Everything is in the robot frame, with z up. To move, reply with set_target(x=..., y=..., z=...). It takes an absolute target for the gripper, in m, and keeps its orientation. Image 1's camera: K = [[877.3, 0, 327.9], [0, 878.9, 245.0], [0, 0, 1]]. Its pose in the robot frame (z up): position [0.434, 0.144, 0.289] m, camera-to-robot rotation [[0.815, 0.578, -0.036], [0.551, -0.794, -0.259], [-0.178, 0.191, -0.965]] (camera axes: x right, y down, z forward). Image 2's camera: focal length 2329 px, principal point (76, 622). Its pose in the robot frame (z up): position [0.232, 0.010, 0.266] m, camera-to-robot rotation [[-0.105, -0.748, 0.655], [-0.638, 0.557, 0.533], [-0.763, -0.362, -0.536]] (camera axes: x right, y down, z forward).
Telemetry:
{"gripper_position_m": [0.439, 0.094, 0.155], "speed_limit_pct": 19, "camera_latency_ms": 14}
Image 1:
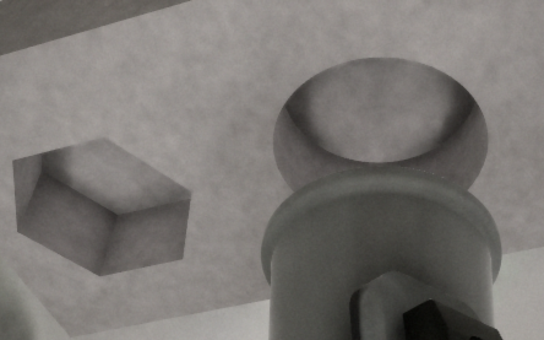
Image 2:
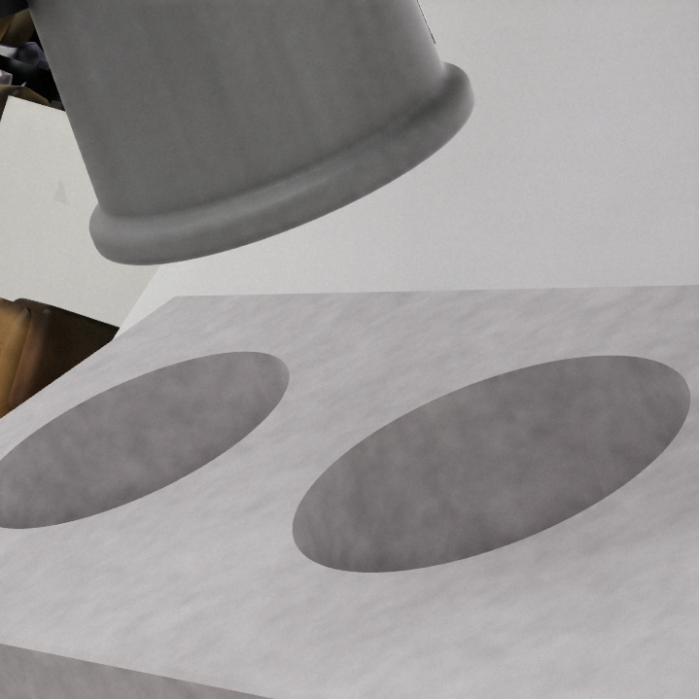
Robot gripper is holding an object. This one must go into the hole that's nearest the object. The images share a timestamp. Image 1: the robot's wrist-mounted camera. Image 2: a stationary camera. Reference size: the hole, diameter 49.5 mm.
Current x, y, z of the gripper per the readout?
[0.439, 0.094, 0.155]
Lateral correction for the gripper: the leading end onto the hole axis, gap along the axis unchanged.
set_target(x=0.443, y=0.087, z=0.149)
